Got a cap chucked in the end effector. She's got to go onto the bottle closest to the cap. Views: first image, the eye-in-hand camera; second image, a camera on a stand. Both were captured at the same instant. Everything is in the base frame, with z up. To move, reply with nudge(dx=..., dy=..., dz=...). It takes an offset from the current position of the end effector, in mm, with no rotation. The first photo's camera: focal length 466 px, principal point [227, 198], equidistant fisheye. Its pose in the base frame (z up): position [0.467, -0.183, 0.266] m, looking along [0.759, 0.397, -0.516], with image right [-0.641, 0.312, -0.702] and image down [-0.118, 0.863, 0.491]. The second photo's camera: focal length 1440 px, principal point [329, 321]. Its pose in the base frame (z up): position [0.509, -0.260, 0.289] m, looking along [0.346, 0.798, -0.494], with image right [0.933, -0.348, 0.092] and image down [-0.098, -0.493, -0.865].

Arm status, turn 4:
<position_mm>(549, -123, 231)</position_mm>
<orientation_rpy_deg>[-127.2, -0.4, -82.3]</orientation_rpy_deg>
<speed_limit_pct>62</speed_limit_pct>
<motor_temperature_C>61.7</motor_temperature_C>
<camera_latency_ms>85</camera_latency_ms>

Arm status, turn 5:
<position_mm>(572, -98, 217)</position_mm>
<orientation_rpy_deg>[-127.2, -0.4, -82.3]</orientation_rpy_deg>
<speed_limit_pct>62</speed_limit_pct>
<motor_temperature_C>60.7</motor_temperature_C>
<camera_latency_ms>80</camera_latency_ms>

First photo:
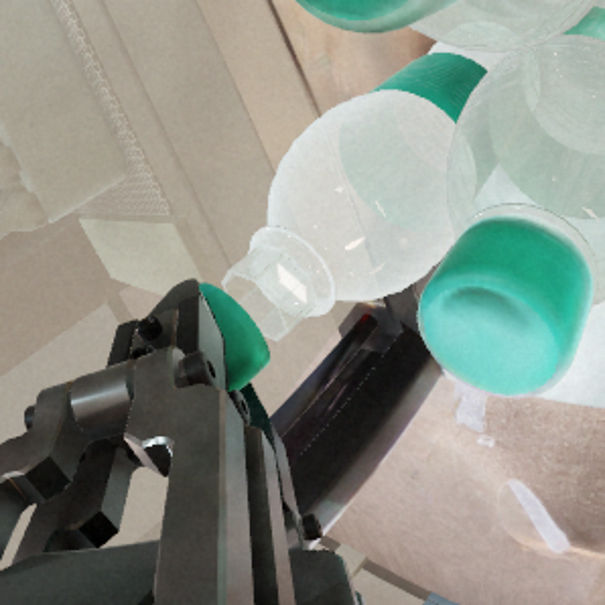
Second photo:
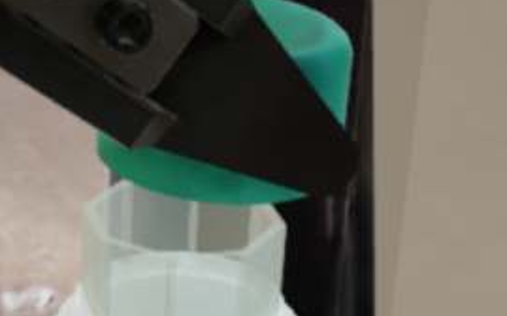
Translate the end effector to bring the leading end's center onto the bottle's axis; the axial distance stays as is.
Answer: nudge(dx=-6, dy=-5, dz=0)
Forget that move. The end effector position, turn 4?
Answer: (549, -123, 231)
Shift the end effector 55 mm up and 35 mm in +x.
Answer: nudge(dx=35, dy=0, dz=55)
